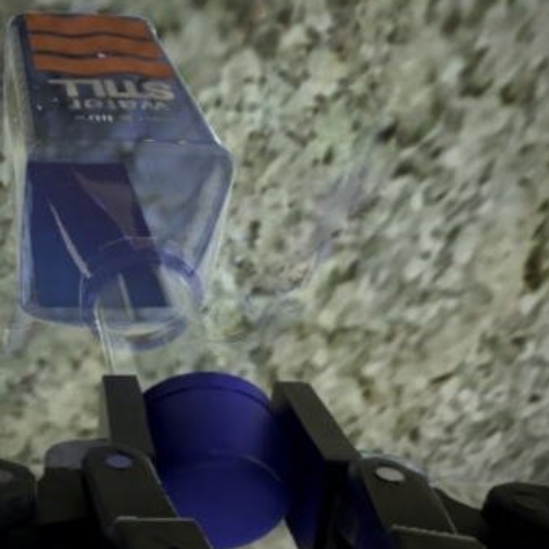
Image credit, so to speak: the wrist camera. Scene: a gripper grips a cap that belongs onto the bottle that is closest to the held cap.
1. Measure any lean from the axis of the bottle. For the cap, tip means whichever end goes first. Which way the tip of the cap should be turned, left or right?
It should be turned to the left.
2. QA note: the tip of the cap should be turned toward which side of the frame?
Left
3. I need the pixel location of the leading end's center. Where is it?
(199, 425)
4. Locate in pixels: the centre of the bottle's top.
(157, 354)
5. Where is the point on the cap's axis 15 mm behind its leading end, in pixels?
(207, 481)
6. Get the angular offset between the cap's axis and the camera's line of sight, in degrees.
47°
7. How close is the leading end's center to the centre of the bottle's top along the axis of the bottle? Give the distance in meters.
0.0251 m
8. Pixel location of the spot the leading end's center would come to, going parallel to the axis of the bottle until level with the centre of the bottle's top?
(174, 351)
